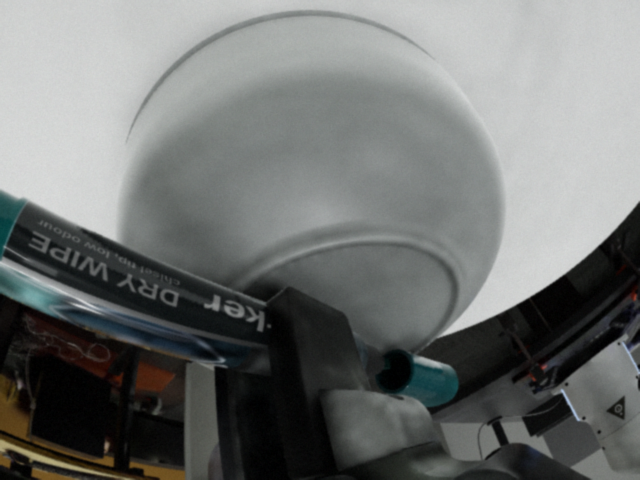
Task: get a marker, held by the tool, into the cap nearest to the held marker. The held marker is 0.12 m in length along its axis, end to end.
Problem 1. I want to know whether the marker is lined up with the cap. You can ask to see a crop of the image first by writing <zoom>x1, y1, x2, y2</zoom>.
<zoom>330, 320, 430, 420</zoom>
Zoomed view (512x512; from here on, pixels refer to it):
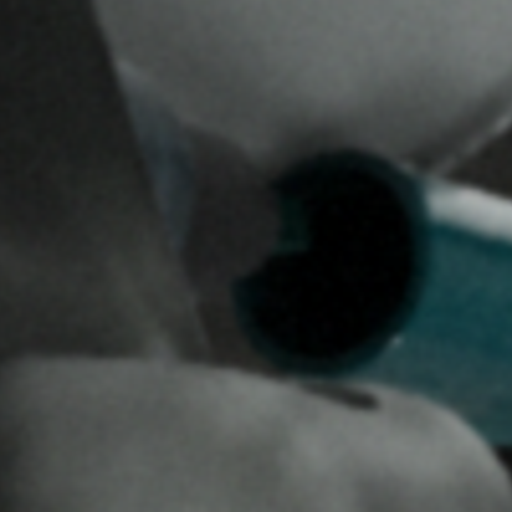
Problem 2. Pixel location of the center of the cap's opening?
x=326, y=261
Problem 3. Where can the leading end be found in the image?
x=288, y=229
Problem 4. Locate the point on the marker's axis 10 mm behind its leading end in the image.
x=213, y=215
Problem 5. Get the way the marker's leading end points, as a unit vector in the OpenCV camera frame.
[0.64, 0.40, 0.66]
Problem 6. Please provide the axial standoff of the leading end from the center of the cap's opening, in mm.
0.9 mm
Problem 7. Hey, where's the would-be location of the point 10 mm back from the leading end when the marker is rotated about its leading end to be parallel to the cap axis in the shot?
x=206, y=199
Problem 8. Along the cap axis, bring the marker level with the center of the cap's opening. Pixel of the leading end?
x=294, y=231
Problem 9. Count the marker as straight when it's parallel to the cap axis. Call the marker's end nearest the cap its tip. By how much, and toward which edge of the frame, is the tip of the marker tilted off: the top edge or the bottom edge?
5° toward the top edge
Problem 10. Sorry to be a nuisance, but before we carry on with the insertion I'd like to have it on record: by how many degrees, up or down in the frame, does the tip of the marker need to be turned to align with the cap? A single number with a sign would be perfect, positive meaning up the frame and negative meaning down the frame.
-5°
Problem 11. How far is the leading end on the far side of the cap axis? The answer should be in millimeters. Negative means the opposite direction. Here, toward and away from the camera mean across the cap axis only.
3.3
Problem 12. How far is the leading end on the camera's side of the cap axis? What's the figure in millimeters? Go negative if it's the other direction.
-3.3
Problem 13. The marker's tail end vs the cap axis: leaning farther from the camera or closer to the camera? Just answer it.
Closer
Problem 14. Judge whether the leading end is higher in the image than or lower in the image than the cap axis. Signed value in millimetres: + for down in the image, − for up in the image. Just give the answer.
-1.3
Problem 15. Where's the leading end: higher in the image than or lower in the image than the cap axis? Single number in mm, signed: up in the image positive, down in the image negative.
1.3
